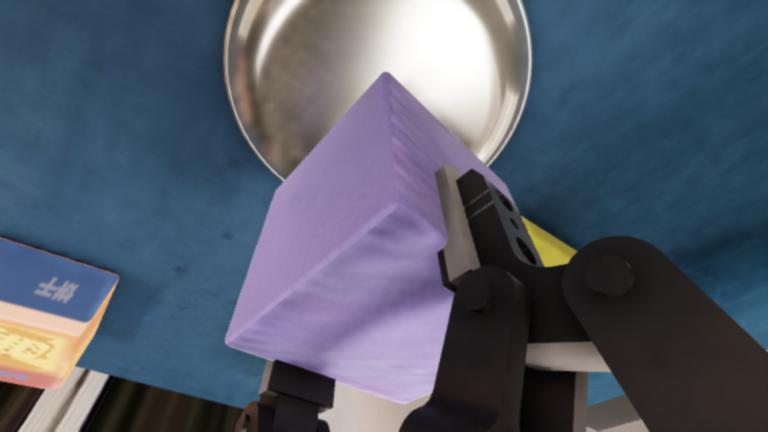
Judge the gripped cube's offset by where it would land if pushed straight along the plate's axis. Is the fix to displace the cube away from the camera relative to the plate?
No

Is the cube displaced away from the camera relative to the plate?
Yes

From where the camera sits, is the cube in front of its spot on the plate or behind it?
behind

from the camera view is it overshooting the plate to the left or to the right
to the right

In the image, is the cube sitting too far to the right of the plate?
Yes
